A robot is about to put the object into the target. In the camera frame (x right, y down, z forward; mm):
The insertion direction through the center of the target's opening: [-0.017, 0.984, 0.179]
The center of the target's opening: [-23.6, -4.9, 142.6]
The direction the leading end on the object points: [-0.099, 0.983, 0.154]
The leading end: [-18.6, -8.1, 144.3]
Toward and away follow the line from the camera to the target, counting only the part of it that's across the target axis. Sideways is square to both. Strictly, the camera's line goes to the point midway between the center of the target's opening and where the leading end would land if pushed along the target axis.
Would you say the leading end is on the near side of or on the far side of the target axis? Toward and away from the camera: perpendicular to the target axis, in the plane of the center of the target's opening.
far side
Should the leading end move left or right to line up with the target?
left
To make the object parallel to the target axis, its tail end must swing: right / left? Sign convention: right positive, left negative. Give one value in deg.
-5
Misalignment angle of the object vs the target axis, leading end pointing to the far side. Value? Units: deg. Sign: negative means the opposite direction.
-1
